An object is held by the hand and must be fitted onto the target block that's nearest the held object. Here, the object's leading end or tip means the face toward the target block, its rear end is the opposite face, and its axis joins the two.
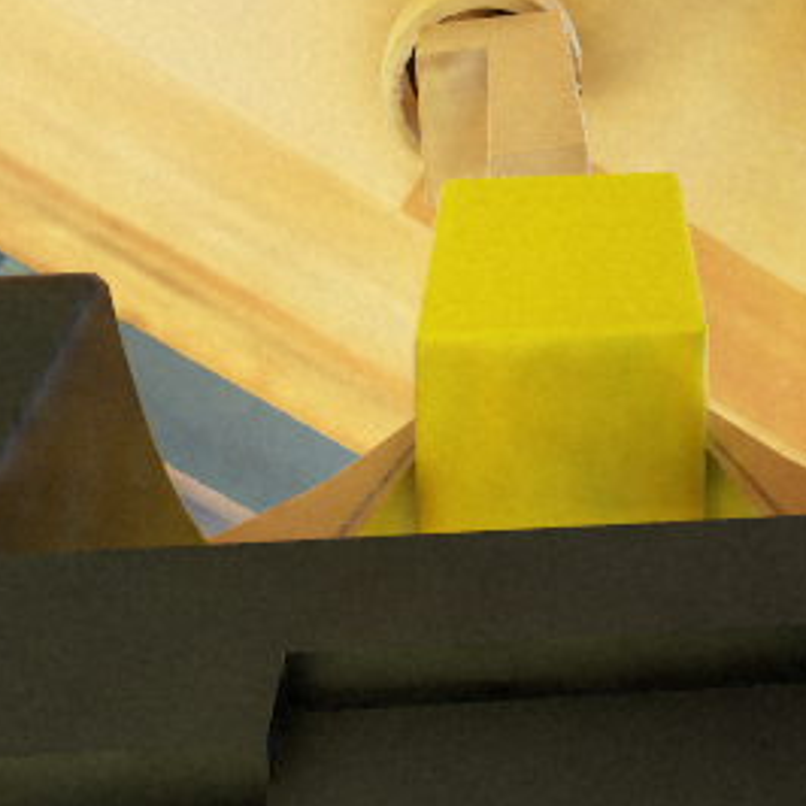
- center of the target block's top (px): (543, 241)
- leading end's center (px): (560, 401)
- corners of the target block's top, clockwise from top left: (485, 154), (585, 139), (600, 326), (500, 342)
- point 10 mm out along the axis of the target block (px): (547, 279)
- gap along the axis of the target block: 35.6 mm
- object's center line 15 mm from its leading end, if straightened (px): (570, 497)
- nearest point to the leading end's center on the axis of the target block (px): (559, 403)
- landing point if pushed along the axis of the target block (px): (544, 239)
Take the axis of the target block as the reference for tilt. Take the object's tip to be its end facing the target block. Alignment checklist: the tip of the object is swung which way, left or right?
right
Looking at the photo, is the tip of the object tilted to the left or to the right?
To the right.
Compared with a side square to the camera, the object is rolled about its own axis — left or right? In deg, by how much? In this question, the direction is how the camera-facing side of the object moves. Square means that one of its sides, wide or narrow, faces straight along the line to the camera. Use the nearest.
0°
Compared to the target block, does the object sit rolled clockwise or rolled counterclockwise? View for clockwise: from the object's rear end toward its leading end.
clockwise
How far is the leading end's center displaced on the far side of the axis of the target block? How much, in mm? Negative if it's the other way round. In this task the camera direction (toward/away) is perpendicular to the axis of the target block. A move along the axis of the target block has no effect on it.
-0.2
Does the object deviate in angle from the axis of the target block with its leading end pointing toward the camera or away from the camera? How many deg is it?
toward, 3°
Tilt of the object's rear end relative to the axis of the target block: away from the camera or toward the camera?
away
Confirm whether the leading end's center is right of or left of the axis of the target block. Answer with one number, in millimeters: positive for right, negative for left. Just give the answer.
+0.2
